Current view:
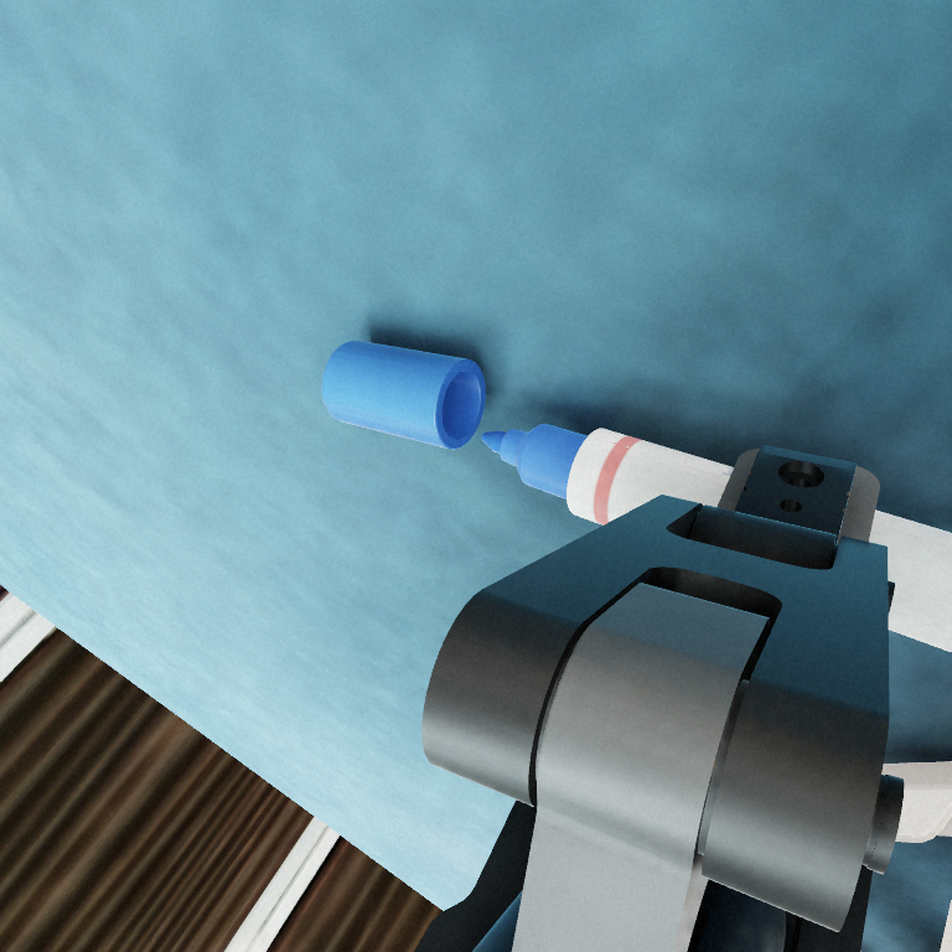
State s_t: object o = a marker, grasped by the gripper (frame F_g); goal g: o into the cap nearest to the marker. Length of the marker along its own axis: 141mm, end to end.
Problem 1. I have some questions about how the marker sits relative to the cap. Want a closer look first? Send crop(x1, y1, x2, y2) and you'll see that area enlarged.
crop(390, 350, 590, 550)
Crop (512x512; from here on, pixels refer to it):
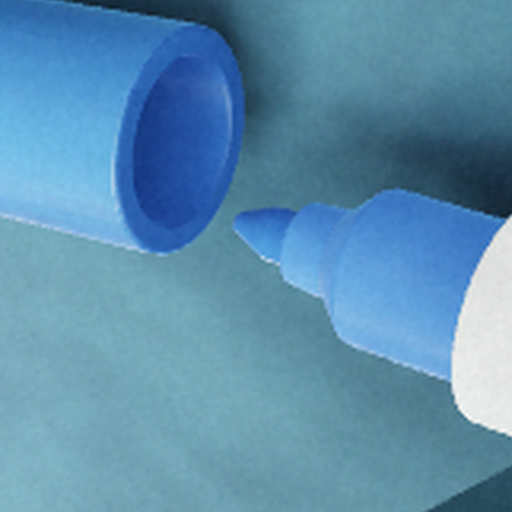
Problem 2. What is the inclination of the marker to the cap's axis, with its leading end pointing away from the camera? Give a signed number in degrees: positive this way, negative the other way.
+1
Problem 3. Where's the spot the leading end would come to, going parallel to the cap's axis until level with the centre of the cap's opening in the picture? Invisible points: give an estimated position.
[211, 215]
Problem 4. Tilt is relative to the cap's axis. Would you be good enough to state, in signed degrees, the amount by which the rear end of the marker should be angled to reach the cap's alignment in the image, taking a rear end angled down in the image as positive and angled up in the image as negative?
-5°
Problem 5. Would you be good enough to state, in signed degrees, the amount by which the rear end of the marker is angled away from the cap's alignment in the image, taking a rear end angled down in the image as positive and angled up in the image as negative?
+5°
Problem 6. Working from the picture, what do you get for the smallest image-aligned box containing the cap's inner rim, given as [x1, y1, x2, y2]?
[134, 56, 230, 225]
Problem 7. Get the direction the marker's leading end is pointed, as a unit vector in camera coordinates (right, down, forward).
[-0.81, -0.30, 0.50]
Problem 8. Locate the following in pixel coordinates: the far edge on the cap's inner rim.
[227, 152]
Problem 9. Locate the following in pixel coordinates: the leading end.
[237, 221]
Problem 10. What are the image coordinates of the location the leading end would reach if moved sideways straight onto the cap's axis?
[210, 147]
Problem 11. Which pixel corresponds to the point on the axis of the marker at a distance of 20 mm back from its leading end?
[446, 290]
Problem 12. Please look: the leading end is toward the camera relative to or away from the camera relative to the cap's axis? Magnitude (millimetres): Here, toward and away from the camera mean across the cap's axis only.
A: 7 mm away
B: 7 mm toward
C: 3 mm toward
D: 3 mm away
A
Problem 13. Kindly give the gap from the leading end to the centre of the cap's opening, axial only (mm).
3 mm
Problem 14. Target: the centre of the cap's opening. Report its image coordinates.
[183, 141]
